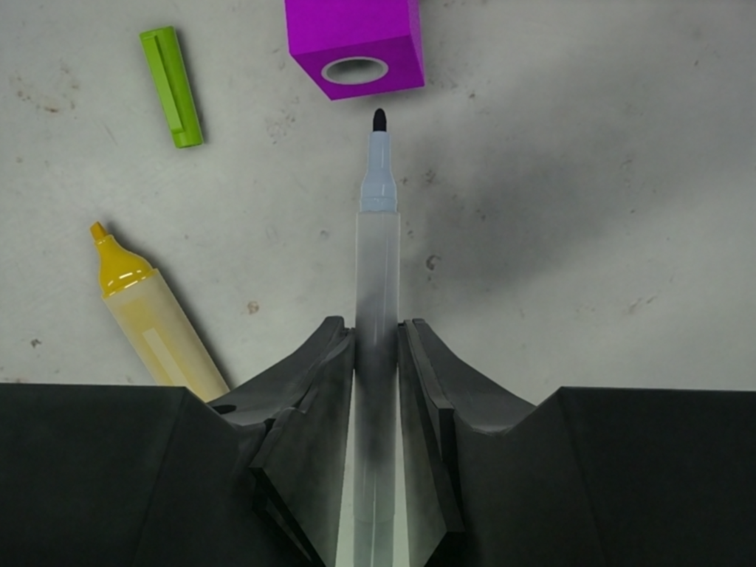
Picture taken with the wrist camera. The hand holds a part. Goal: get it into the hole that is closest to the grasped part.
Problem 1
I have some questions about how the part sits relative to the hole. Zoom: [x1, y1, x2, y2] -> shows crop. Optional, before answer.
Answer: [250, 0, 490, 240]
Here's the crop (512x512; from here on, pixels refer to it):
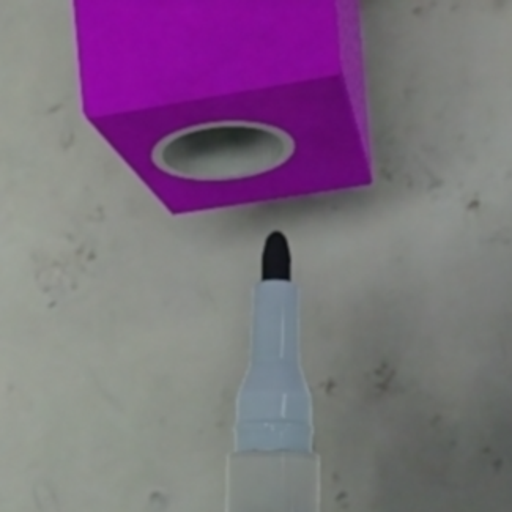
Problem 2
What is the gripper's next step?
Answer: Tilt the part's tail end 6° right, pivoting on its leading end. Shift the part 6 mm left and 8 mm to the near side. Then guide it straight in.
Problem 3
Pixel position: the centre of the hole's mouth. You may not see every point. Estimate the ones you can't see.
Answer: (223, 152)
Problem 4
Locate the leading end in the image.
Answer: (276, 231)
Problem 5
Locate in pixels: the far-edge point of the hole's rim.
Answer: (226, 175)
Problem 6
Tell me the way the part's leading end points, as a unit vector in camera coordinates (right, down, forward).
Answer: [0.02, -1.00, -0.03]
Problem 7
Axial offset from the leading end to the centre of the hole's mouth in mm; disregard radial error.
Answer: 8 mm
